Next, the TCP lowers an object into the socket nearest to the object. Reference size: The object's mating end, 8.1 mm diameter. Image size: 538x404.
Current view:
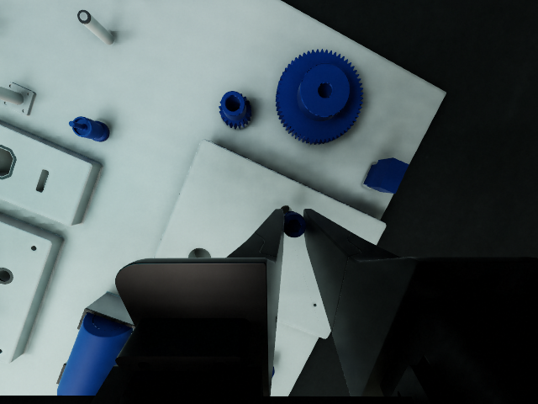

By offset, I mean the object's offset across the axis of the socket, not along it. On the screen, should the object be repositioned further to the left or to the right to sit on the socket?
It should be repositioned further to the left.
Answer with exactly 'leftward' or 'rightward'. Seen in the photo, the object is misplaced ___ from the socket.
rightward
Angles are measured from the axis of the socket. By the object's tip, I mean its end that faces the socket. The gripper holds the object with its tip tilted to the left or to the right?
The tip is tilted to the right.
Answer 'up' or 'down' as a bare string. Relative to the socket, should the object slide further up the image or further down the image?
up
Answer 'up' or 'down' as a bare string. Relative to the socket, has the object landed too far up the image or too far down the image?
down
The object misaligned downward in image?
Yes
